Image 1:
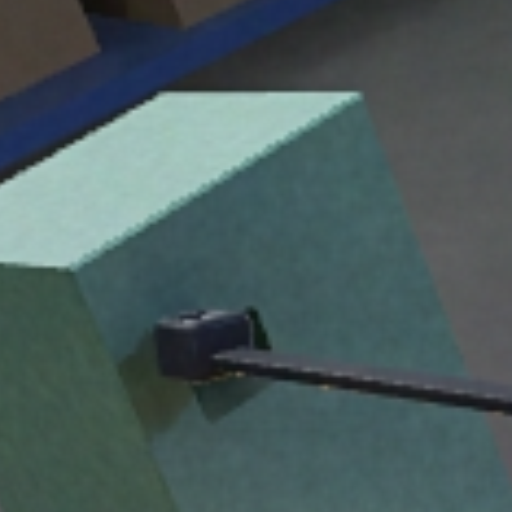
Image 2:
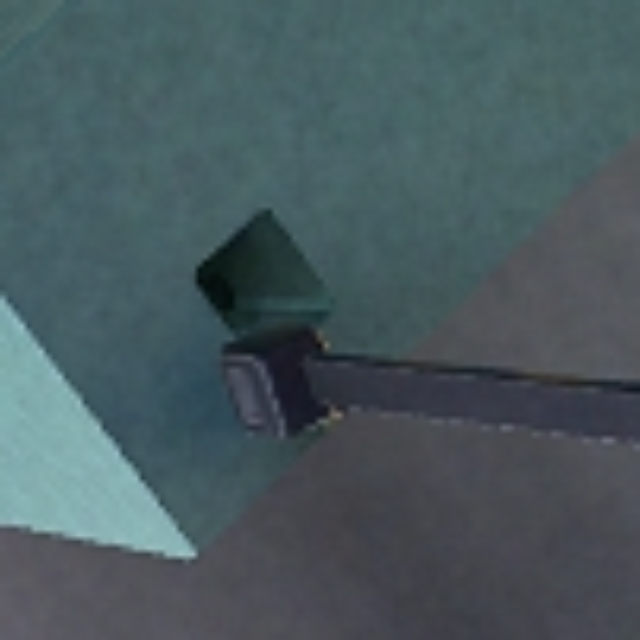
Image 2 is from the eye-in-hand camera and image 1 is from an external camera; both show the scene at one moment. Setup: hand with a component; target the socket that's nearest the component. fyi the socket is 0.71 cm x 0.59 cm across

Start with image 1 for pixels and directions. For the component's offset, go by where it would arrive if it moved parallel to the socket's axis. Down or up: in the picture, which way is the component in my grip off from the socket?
up

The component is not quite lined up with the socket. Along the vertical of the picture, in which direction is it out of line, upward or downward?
Upward

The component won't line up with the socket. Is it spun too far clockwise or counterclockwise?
It's spun 17° too far clockwise.

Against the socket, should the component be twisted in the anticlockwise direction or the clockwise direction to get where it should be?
anticlockwise

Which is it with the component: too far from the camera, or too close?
Too close to the camera, 5 mm.
